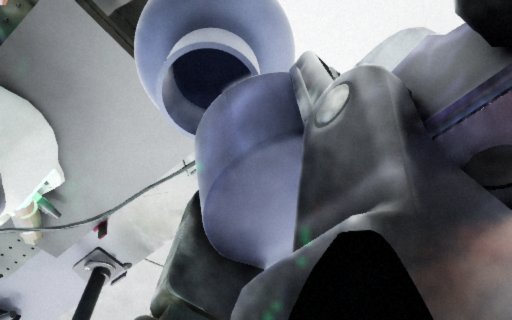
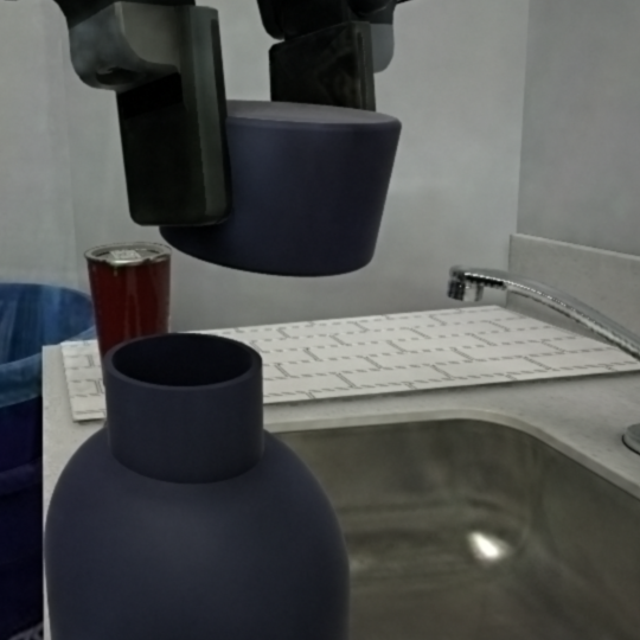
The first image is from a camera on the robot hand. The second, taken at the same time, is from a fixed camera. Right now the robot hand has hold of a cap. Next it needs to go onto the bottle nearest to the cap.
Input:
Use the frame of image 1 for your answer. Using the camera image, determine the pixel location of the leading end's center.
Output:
(270, 142)
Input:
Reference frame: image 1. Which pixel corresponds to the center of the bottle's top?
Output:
(210, 96)
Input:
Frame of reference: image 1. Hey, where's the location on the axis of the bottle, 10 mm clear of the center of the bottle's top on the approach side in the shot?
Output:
(208, 108)
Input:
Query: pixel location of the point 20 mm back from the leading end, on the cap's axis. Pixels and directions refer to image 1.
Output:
(291, 190)
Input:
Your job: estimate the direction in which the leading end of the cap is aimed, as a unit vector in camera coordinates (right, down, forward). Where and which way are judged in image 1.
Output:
[-0.21, -0.60, 0.77]
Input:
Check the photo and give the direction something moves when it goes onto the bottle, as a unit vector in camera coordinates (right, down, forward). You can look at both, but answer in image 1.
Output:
[-0.05, -0.53, 0.85]
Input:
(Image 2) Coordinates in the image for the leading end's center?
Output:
(260, 241)
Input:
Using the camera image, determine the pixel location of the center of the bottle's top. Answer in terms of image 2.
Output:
(180, 357)
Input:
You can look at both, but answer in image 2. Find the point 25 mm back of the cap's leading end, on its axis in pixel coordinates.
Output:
(278, 121)
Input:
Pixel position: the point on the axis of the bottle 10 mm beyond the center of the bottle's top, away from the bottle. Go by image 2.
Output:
(178, 317)
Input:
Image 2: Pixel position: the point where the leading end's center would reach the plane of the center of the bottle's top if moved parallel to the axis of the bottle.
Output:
(262, 368)
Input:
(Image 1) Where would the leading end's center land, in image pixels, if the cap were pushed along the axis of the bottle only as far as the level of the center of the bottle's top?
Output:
(263, 102)
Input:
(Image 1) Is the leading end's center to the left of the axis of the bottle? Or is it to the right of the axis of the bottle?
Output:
right
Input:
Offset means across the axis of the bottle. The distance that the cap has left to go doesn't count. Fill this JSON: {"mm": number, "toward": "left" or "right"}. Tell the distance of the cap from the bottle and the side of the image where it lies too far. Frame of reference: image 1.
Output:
{"mm": 18, "toward": "right"}
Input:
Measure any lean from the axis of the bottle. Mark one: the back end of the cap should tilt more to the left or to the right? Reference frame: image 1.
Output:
left
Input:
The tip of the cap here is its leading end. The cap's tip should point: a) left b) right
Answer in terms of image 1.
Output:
b
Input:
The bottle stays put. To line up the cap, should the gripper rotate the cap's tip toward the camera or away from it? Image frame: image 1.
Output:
Rotate the tip 5.7° away from the camera.
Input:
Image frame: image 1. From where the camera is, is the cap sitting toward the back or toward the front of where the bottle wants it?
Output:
back
